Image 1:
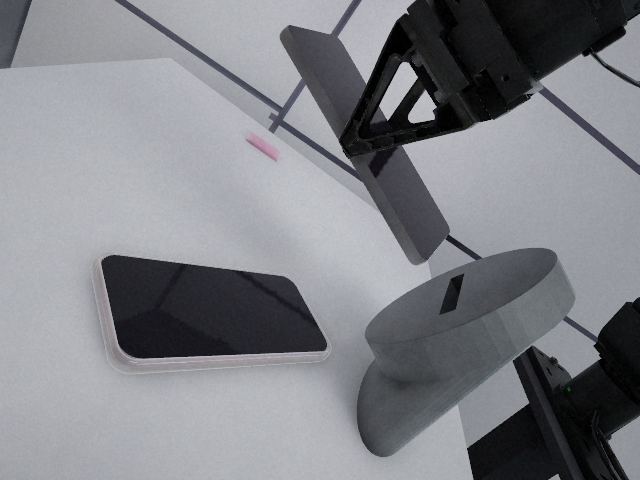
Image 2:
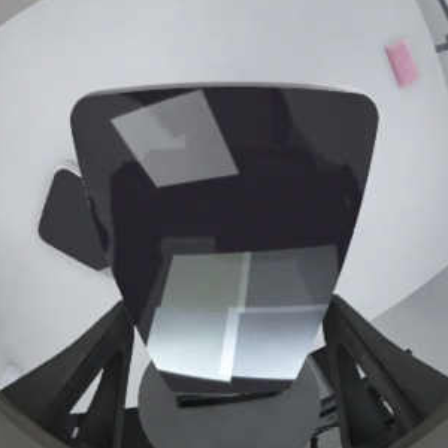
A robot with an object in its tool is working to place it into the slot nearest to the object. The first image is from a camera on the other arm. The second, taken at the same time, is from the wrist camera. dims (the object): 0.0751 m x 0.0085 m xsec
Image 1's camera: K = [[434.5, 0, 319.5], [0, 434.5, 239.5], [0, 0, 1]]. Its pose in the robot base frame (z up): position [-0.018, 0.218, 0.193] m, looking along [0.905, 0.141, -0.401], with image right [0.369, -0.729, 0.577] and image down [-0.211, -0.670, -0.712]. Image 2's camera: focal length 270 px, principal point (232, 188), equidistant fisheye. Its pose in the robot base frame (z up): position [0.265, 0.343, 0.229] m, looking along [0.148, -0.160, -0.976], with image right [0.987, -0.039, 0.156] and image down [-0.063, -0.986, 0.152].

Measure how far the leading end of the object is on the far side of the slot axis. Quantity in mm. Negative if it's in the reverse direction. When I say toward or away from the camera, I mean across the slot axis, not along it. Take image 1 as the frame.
-1.0
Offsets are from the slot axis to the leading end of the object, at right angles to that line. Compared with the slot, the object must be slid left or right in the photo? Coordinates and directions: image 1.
Left
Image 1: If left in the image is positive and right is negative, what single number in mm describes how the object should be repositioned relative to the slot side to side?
+2.0 mm
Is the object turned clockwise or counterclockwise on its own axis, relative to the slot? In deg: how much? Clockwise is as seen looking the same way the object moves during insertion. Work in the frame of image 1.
clockwise, 8 degrees
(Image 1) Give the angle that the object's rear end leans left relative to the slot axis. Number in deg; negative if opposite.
3
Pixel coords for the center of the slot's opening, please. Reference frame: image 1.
(452, 291)
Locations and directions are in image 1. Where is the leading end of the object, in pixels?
(434, 248)
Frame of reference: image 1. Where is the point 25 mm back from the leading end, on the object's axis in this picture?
(416, 216)
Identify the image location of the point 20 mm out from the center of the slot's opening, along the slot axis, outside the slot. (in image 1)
(439, 265)
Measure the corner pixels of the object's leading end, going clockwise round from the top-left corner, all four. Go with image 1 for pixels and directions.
(441, 236), (451, 232), (426, 263), (414, 268)
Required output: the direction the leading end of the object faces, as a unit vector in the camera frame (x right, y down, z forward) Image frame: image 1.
[0.51, 0.86, 0.01]
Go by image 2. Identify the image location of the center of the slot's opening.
(229, 396)
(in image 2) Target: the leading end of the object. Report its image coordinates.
(229, 388)
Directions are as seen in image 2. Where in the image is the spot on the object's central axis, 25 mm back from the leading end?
(229, 374)
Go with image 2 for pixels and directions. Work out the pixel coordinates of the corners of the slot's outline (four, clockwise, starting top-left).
(175, 394), (279, 381), (283, 394), (176, 408)
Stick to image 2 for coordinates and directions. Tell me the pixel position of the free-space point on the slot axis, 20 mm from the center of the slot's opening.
(229, 390)
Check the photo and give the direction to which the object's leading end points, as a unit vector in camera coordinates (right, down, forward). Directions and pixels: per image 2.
[0.00, 0.88, 0.47]
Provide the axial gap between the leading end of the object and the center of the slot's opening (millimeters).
32.3 mm
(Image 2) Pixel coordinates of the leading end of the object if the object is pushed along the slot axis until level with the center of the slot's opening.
(229, 399)
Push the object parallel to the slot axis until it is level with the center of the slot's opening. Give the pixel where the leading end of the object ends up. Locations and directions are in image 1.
(455, 291)
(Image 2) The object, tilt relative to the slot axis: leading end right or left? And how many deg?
right, 1 degree
